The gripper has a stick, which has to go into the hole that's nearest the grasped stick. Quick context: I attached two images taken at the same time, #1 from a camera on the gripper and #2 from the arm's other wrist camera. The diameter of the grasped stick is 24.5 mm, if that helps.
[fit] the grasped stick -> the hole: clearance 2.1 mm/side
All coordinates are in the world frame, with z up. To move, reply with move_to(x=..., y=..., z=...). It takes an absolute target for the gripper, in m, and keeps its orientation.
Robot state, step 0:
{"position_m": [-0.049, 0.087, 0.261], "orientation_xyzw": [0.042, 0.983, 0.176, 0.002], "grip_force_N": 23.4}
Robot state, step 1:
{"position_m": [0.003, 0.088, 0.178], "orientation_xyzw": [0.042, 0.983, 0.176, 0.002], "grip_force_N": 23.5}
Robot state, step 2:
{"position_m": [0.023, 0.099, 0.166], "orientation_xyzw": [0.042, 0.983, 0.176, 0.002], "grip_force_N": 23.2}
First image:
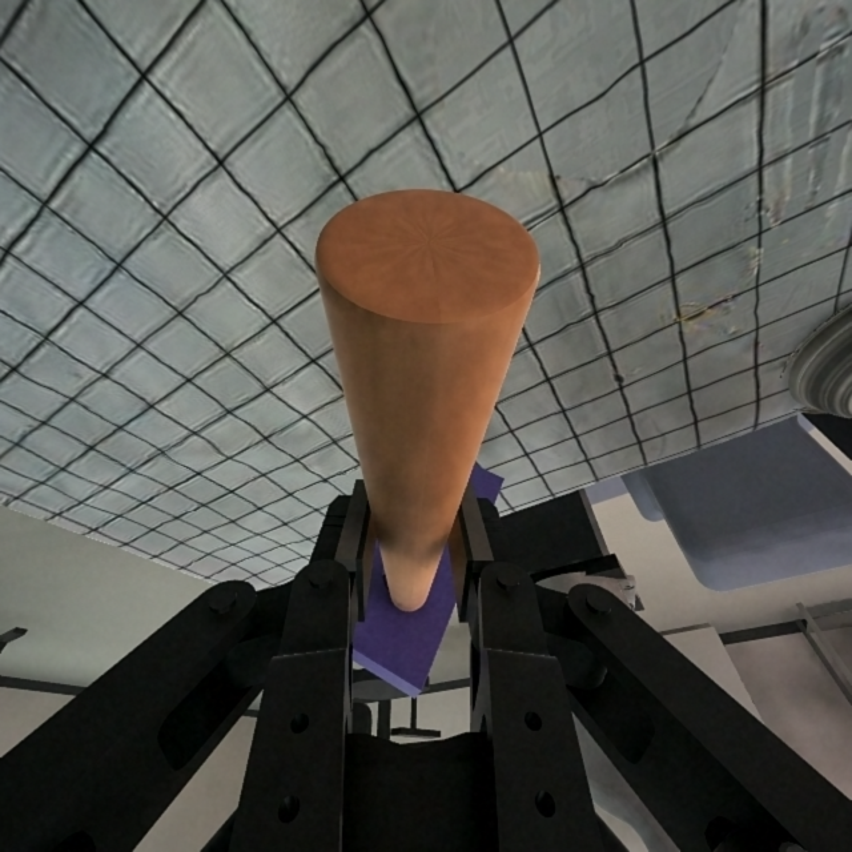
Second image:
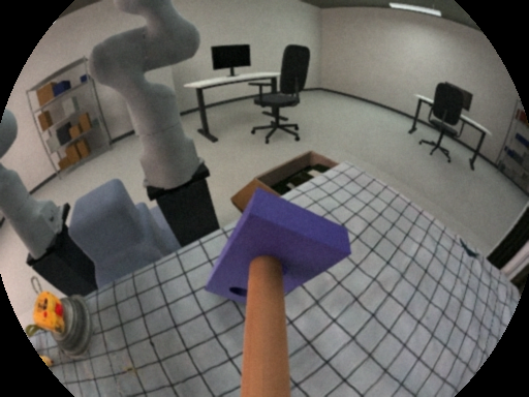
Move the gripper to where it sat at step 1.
move_to(x=0.003, y=0.088, z=0.178)
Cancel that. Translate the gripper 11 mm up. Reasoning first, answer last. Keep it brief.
Now at [0.023, 0.099, 0.166]
Move by [0.000, 0.000, 0.011]
x: 0.023 + 0.000 = 0.023
y: 0.099 + 0.000 = 0.099
z: 0.166 + 0.011 = 0.177
Answer: move_to(x=0.023, y=0.099, z=0.177)
